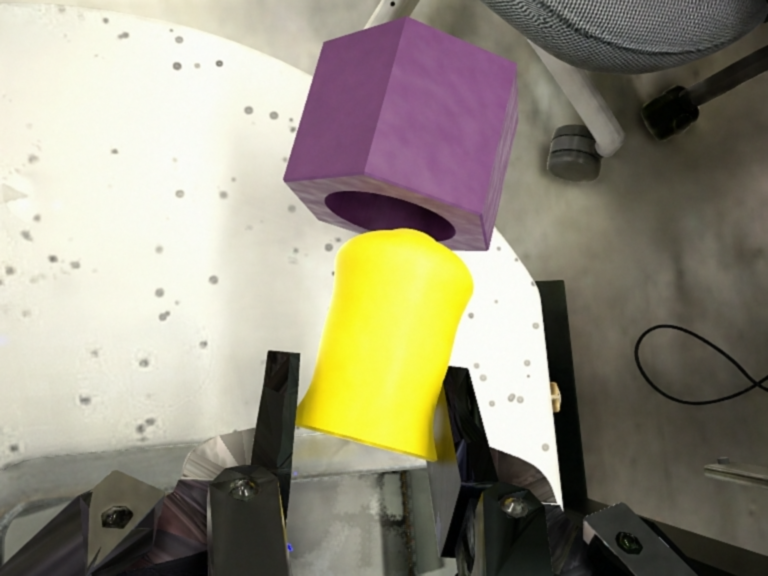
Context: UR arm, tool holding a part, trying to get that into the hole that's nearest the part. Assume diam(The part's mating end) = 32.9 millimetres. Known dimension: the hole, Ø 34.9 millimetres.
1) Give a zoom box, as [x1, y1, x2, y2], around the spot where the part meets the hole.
[240, 30, 710, 500]
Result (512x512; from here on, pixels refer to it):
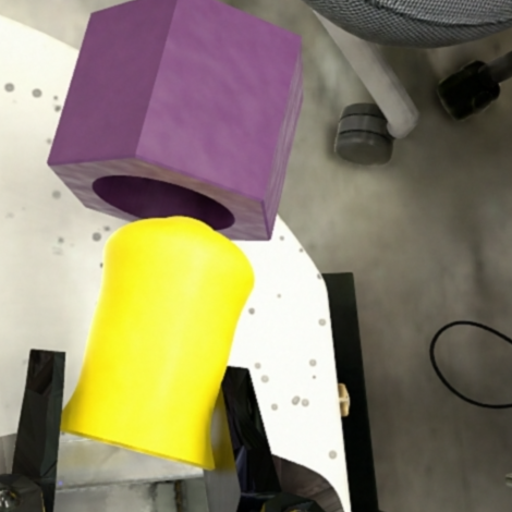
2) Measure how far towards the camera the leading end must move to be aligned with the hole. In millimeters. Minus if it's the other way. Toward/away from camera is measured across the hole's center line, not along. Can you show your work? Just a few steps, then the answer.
Leading end at [190, 222], hole at [163, 205]
Gap along the axis ≈ 6.6 mm
Pushed straight in, it lands at [197, 194]
Its miss has a component of 18.7 px nearer to the camera
Scale that way ≈ 1.3 px/mm
Offset = 18.7 / 1.3 = 14.4 mm
Answer: -14.4
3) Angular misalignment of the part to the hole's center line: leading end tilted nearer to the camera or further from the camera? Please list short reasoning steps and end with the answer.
If it were straight, the part would be seen about 74° from end-on
It's seen about 71° from end-on
Its back end leans 74 - 71 = 3° nearer to the camera, so its leading end points further from the camera
Answer: further
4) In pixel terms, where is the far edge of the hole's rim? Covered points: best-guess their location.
[159, 223]
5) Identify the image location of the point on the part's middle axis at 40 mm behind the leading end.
[143, 403]
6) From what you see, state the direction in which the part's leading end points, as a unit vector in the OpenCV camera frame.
[0.25, -0.94, 0.23]
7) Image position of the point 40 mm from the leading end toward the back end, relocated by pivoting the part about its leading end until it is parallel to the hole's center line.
[144, 403]
